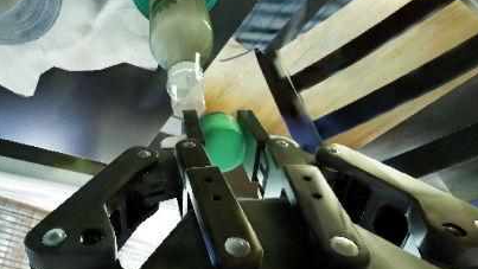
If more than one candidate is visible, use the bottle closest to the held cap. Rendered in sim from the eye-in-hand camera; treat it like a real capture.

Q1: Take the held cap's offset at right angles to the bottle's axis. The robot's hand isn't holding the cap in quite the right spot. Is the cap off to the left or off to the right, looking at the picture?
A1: It's off to the right.
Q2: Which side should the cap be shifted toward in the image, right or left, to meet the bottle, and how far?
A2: Left, 13 mm
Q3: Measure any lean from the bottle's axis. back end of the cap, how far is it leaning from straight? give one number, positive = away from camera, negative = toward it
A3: -22°
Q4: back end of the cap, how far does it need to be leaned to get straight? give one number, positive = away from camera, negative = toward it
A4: +22°
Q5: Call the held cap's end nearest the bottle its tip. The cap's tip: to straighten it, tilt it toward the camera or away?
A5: Toward, by 22°.
